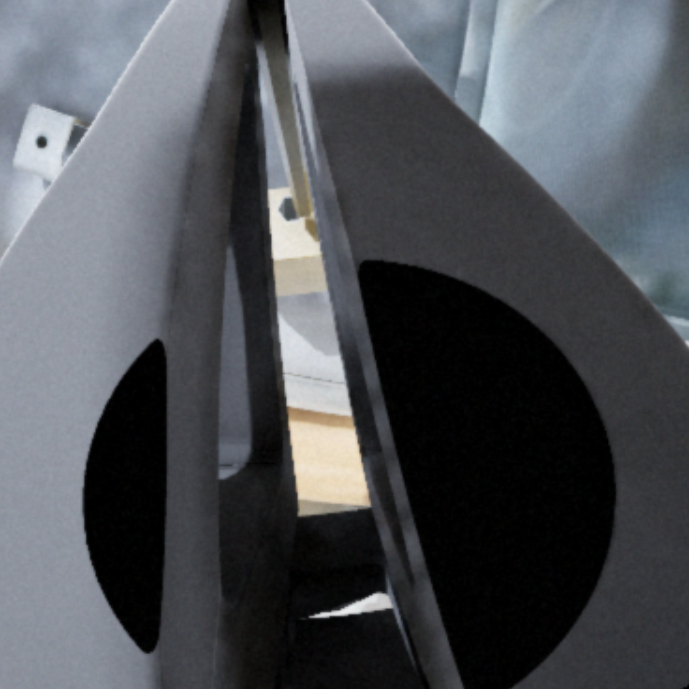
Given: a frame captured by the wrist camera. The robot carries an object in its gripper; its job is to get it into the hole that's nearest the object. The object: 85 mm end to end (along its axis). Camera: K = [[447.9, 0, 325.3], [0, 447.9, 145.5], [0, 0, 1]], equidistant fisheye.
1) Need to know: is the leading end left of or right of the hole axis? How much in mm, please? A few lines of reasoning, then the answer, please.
Leading end at [304, 208], hole at [291, 208]
Gap along the axis ≈ 7.2 mm
Pushed straight in, it lands at [304, 218]
Its miss has a component of 12.8 px right
Scale that way ≈ 3.49 px/mm
Offset = 12.8 / 3.49 = 3.7 mm
Final answer: Right, 3.7 mm

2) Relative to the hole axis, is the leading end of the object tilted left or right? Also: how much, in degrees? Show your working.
Leading end at [304, 208]
50 mm back along its center line: [286, 106]
If it were straight, that would be at [310, 93]
The difference has a component of 23.7 px left
At about 5.78 px/mm, that's 23.7 / 5.78 = 4.1 mm
Its back end leans asin(4.1 / 50) = 5° that way, so its leading end points right
Final answer: Right, 5 deg

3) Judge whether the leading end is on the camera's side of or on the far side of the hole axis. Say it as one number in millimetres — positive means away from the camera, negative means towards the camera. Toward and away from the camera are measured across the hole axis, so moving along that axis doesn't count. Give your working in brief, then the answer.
Leading end at [304, 208], hole at [291, 208]
Gap along the axis ≈ 7.2 mm
Pushed straight in, it lands at [304, 218]
Its miss has a component of 9.9 px towards the camera
Scale that way ≈ 3.2 px/mm
Offset = 9.9 / 3.2 = 3.1 mm
Final answer: -3.1

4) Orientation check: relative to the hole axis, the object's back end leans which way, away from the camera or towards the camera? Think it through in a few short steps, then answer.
If it were straight, the object would be seen about 24° from end-on
It's seen about 21° from end-on
Its back end leans 24 - 21 = 3° towards the camera, so its leading end points away from the camera
Final answer: Towards
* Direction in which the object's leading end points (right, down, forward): [0.02, 0.47, 0.88]
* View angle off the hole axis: 24 deg
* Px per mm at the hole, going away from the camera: 3.2
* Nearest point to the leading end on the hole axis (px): [291, 198]
